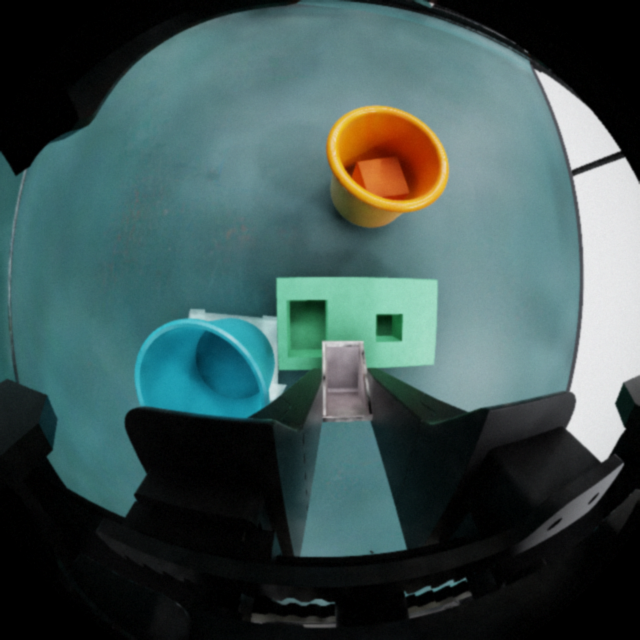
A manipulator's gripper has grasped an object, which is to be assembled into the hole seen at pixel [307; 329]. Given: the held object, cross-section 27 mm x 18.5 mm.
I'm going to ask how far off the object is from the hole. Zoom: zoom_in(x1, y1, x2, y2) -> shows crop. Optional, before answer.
zoom_in(270, 260, 470, 460)
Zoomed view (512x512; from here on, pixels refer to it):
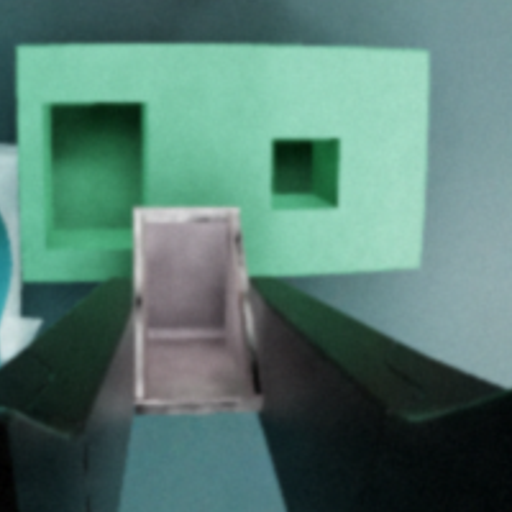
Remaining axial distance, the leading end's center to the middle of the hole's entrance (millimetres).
Unclear when looking along the axis: roughly 5 to 19 mm. A look from the side would settle it.
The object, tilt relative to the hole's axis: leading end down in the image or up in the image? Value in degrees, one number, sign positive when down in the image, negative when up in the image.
4
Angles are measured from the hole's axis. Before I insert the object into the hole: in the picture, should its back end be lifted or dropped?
Dropped
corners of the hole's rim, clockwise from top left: (42, 103), (147, 102), (147, 248), (45, 249)
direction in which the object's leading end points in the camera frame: [0.01, -0.04, 1.00]
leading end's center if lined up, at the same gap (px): (94, 186)
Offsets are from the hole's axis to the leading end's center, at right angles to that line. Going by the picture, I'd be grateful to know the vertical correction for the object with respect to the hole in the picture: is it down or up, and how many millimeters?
Up, 17.1 mm
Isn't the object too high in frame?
No
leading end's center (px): (184, 278)
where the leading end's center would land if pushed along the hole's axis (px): (178, 262)
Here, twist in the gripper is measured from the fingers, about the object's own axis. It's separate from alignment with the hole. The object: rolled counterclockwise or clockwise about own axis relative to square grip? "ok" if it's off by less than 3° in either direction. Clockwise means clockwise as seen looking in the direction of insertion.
ok
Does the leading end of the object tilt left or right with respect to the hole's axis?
right
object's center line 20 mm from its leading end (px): (194, 308)
